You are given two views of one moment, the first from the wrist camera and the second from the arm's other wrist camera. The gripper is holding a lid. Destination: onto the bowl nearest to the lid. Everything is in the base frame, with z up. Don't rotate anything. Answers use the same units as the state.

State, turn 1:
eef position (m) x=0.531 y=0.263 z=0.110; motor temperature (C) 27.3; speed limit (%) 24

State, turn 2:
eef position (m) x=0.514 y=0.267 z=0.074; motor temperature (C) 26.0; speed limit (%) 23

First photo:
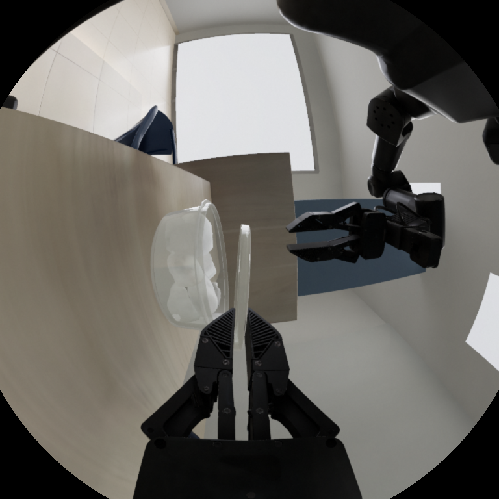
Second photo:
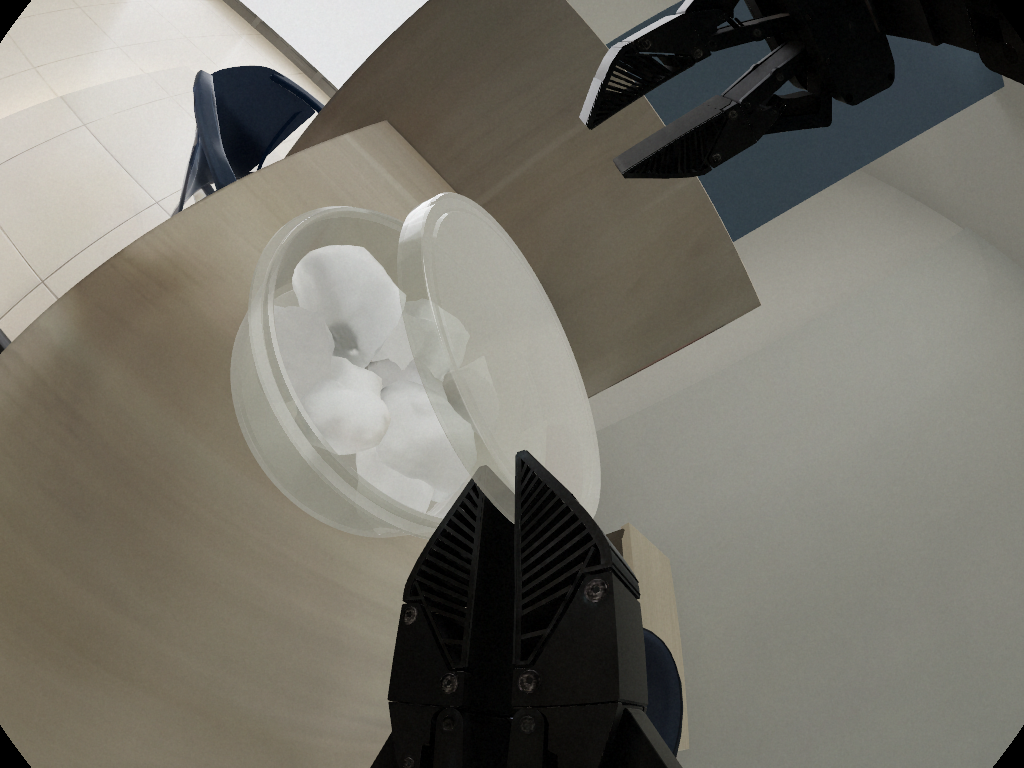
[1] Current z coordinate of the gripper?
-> 0.074 m
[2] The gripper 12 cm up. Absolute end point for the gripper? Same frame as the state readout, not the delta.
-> x=0.514 y=0.267 z=0.194
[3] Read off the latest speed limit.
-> 23%
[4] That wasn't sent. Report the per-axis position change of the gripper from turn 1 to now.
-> x=-0.017 y=0.004 z=-0.036
